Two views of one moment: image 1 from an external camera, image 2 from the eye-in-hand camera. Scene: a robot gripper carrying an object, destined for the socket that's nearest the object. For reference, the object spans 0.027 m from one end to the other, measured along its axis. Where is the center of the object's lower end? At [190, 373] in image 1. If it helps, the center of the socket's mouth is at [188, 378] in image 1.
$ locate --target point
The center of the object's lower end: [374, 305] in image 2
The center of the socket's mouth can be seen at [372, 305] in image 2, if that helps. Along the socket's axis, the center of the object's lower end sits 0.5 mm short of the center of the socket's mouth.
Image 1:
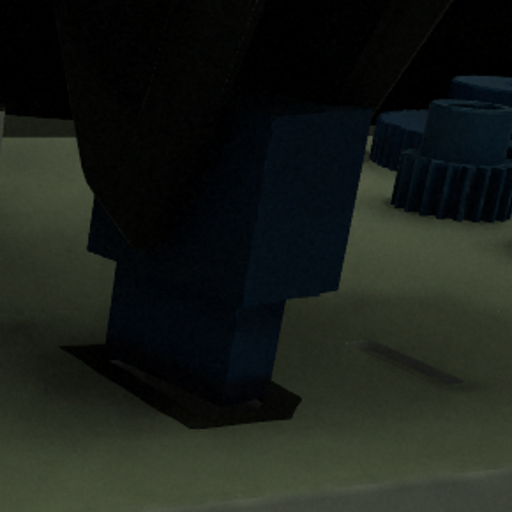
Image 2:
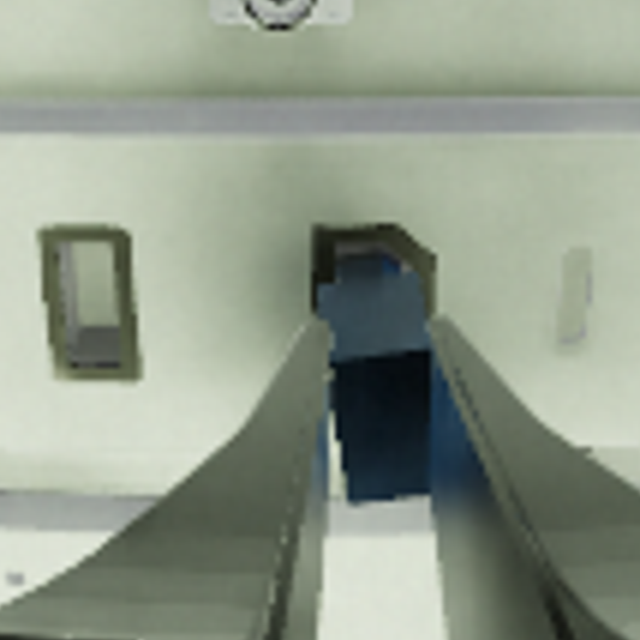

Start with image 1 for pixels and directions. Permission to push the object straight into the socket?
Yes. It's lined up and straight, so slide it straight in.
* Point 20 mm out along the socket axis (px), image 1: [220, 174]
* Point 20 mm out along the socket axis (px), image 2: [381, 394]
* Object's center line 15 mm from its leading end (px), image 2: [380, 371]
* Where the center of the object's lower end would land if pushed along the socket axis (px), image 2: [374, 303]
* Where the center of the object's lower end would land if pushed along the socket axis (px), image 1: [189, 377]
